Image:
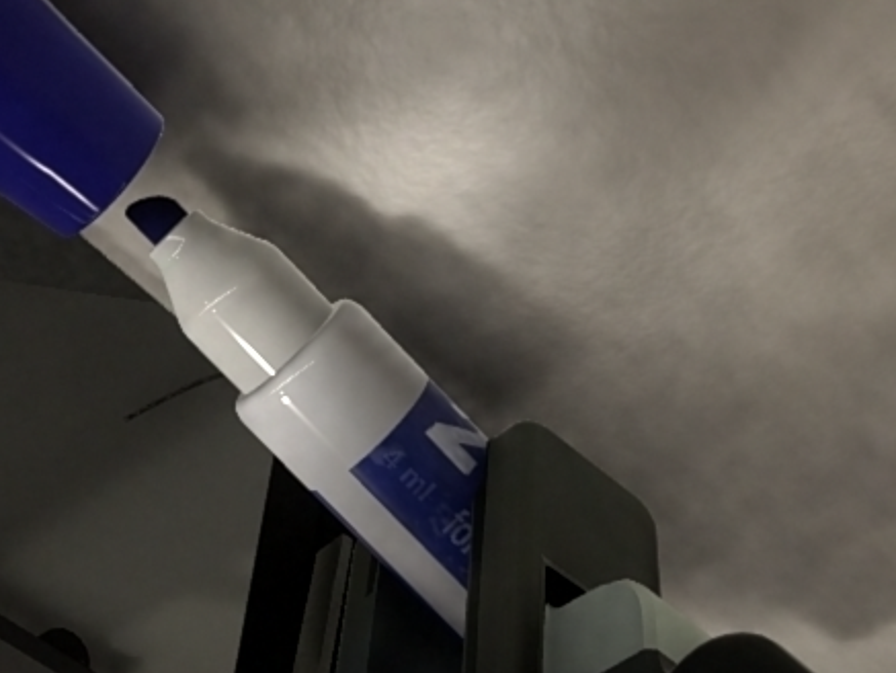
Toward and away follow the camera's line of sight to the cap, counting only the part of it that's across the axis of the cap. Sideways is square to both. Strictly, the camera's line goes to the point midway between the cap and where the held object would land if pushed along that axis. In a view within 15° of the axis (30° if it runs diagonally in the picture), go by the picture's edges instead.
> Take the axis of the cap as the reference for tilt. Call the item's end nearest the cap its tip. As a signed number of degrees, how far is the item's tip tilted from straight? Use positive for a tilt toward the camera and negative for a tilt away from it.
-17°
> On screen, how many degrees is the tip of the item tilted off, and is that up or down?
6°, up
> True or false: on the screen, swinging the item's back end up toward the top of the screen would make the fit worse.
False
